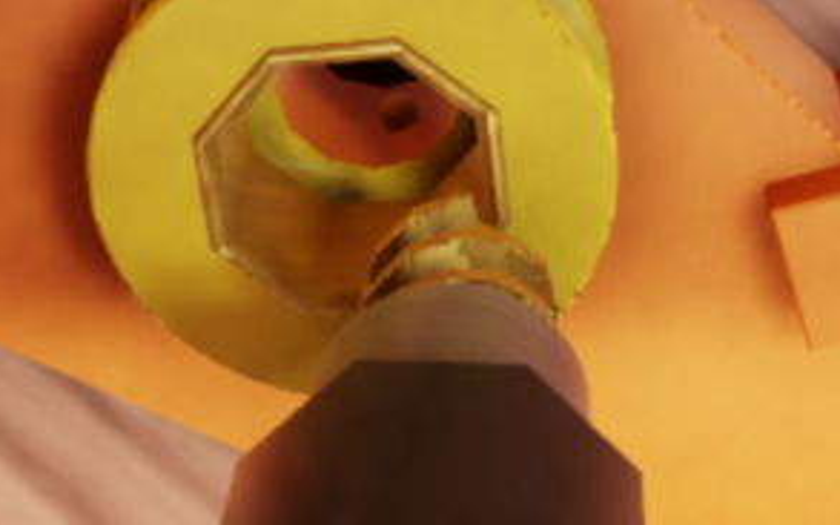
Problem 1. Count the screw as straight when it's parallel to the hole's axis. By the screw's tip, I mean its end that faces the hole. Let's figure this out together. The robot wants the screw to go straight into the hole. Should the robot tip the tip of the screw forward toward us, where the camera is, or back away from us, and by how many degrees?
Forward toward us, 4.3 degrees.
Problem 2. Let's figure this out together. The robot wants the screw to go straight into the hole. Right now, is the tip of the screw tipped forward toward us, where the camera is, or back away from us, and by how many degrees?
Back away from us, 4.3 degrees.
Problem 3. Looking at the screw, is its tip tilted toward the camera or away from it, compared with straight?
away
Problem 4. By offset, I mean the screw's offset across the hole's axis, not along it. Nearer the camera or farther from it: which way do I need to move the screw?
Nearer the camera.
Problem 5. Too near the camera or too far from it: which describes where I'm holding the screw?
Too far from it.
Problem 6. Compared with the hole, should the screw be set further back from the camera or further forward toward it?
Further forward
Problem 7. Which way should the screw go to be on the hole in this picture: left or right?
left
